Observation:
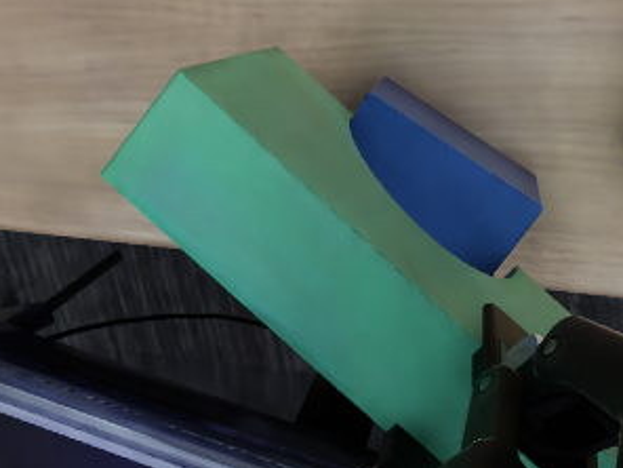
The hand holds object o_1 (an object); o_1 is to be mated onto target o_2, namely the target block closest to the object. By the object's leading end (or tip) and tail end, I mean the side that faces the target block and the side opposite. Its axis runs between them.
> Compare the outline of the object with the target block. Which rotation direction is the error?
Clockwise
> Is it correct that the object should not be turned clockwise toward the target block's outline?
Yes
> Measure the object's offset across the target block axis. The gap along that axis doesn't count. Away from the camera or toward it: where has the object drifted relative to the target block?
Toward it
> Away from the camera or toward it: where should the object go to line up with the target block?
Away from it
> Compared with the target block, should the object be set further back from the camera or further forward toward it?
Further back
